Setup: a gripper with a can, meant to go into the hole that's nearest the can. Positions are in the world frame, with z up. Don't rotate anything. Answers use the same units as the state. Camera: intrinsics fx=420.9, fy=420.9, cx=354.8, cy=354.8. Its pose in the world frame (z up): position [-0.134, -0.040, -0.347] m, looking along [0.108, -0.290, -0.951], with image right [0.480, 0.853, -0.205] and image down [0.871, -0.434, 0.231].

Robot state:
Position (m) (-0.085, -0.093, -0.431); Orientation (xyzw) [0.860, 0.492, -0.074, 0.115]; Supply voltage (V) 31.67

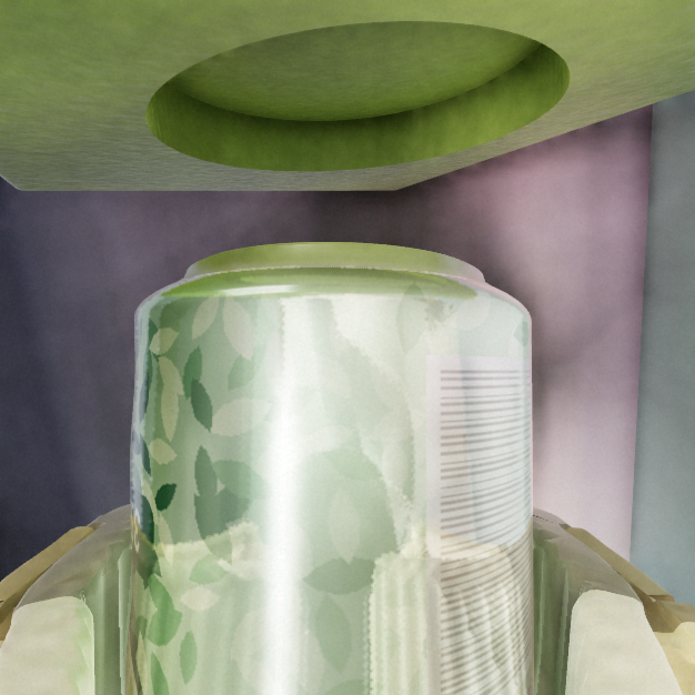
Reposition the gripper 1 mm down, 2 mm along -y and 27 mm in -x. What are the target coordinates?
(-0.112, -0.095, -0.432)
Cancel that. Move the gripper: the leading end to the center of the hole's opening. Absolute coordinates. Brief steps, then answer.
Now at (-0.085, -0.093, -0.431)
Move by (-0.022, 0.015, -0.004)
x: -0.085 - 0.022 = -0.107
y: -0.093 + 0.015 = -0.078
z: -0.431 - 0.004 = -0.435
Answer: (-0.107, -0.078, -0.435)
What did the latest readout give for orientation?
[0.860, 0.492, -0.074, 0.115]
